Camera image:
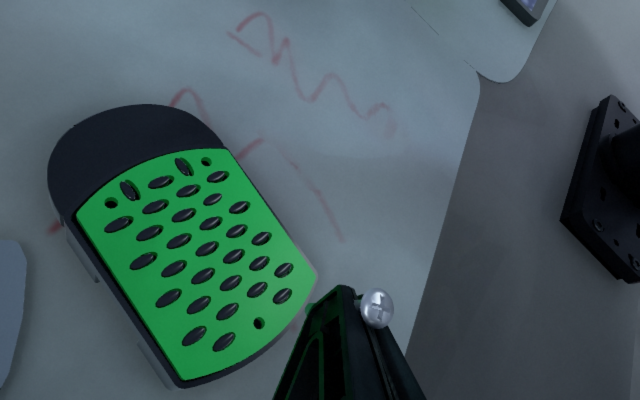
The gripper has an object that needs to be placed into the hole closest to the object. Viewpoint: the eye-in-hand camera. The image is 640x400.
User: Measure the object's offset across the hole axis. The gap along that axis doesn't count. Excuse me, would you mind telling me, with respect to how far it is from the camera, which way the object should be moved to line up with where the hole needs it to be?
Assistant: Farther from the camera

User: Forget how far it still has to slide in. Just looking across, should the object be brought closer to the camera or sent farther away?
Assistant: farther away

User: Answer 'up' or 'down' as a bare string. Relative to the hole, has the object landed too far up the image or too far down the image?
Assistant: down

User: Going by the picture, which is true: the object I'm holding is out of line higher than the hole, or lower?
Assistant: lower

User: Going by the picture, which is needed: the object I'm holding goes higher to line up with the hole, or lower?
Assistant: higher

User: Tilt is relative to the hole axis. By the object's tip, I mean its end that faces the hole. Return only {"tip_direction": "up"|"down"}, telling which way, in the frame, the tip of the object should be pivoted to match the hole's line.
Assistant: {"tip_direction": "down"}

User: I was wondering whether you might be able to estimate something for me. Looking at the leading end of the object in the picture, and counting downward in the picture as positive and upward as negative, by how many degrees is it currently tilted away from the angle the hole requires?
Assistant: -9.2°

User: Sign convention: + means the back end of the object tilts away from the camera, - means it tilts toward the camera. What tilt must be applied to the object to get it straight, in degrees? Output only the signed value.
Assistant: +3.8
